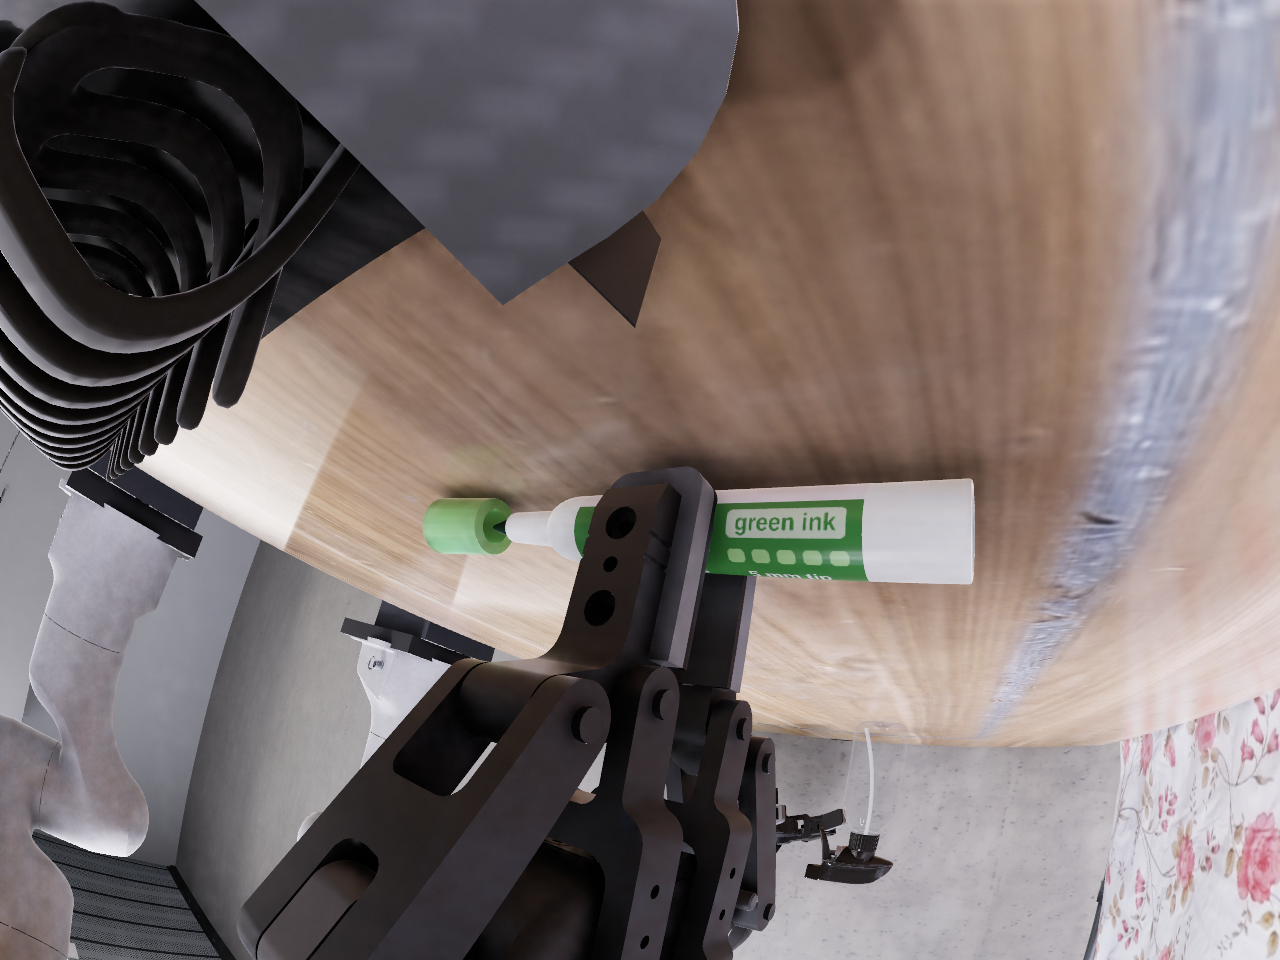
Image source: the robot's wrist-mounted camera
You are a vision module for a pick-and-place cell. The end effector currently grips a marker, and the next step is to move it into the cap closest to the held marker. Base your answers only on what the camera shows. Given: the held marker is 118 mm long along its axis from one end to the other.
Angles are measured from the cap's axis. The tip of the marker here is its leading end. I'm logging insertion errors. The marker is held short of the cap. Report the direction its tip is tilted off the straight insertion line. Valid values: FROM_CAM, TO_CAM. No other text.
FROM_CAM
